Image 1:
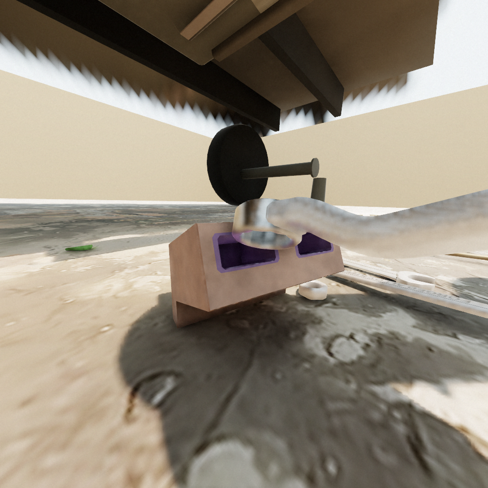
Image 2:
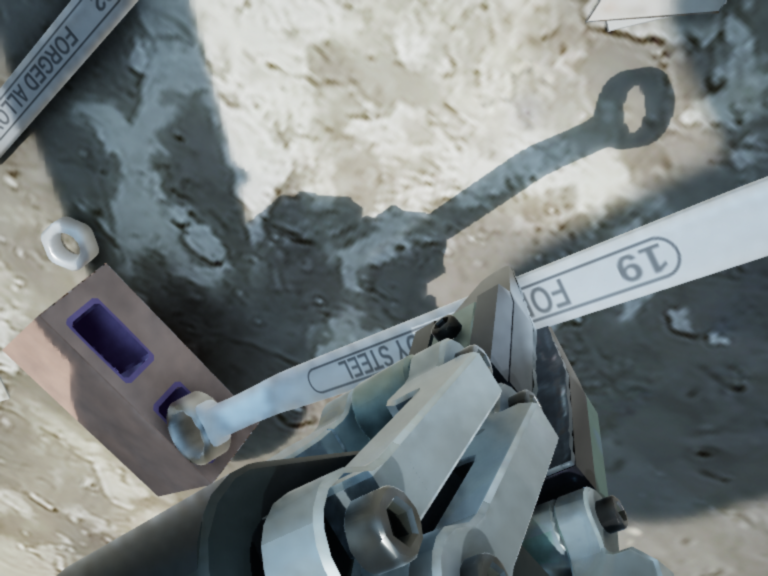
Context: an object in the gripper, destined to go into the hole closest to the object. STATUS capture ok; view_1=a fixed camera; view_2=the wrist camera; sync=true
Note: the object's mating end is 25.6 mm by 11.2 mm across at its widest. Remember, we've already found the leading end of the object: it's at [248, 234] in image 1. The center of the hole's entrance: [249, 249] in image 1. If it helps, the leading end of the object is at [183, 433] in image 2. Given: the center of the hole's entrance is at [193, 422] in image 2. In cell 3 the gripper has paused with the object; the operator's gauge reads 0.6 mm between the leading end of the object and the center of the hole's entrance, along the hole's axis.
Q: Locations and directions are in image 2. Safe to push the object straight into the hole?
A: Not yet. Roll the object 20 degrees anticlockwise, as seen from its back end. Shift the object 2.5 mm toward the top of the picture and 5.9 mm away from the viewer. Then slide it straight in.
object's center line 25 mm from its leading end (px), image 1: [290, 218]
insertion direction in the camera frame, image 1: [-0.53, 0.16, 0.83]
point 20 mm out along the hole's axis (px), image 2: [218, 413]
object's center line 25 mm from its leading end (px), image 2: [214, 422]
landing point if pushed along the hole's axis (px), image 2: [182, 433]
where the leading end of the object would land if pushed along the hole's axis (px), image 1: [247, 234]
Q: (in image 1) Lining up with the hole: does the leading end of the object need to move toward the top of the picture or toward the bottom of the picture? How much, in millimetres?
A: 6.2 mm down
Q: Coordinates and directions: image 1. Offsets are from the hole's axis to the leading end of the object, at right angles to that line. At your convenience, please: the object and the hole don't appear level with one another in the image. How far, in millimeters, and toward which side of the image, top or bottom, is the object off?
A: Toward the top, 6.2 mm
